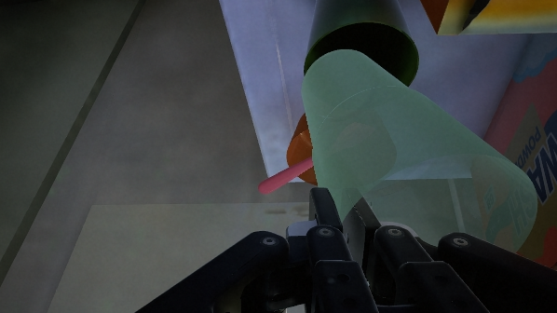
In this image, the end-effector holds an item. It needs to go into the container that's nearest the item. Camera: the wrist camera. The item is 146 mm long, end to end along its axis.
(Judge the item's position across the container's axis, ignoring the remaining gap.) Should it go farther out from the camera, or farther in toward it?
Farther in toward the camera, 2.1 mm.
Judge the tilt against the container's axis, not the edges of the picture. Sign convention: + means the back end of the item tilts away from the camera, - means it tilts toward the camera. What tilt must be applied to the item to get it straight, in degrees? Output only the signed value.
+16
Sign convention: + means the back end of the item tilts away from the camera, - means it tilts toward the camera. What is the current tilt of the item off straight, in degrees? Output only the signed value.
-16
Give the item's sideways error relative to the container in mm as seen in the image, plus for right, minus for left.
-14.5 mm
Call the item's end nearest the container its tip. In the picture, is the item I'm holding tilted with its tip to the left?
Yes
